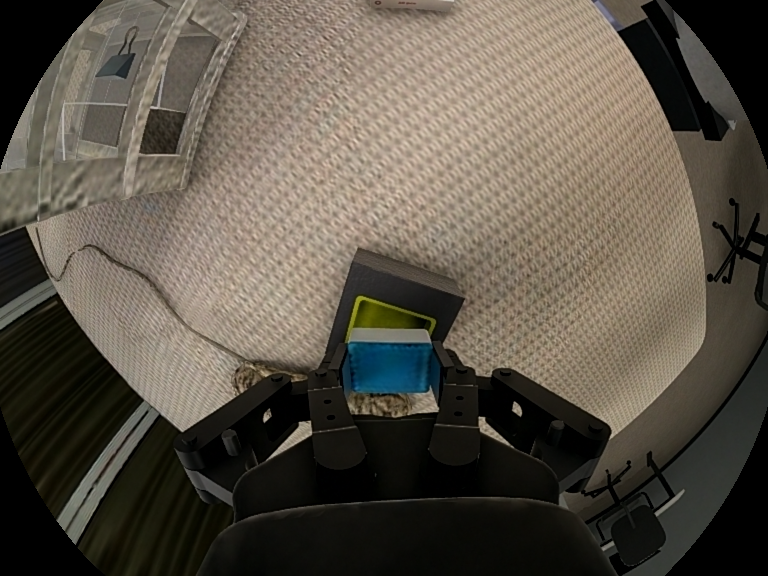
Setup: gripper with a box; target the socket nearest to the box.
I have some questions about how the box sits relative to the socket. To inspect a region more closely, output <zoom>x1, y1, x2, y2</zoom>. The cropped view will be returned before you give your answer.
<zoom>290, 250, 450, 410</zoom>
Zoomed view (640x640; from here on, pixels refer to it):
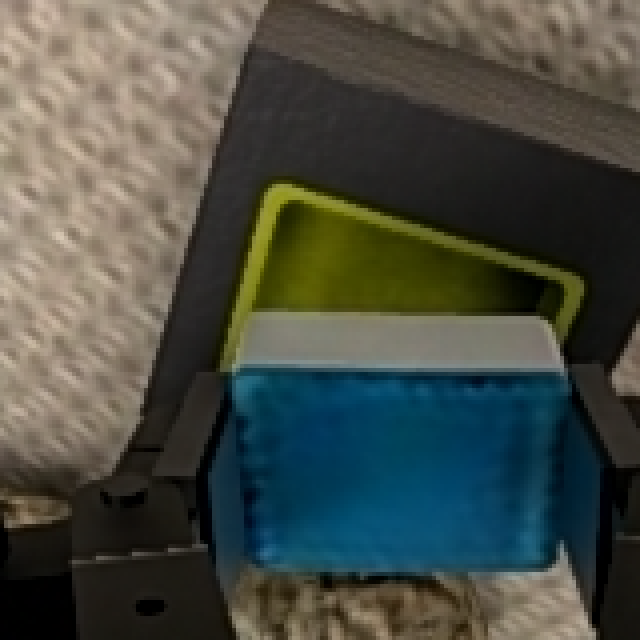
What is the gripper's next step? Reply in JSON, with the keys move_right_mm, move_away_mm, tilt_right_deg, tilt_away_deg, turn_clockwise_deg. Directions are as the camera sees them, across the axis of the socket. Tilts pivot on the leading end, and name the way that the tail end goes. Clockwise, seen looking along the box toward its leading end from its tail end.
{"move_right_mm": -0.3, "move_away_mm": -3.5, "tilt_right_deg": -1, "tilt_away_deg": 6, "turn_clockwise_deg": 17}
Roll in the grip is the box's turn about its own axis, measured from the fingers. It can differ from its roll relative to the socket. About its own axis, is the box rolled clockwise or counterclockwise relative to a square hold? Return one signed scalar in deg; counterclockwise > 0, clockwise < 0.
-2
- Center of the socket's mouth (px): (396, 335)
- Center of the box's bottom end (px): (399, 408)
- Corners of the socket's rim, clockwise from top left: (284, 195), (577, 285), (494, 456), (223, 380)
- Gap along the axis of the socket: 15.4 mm
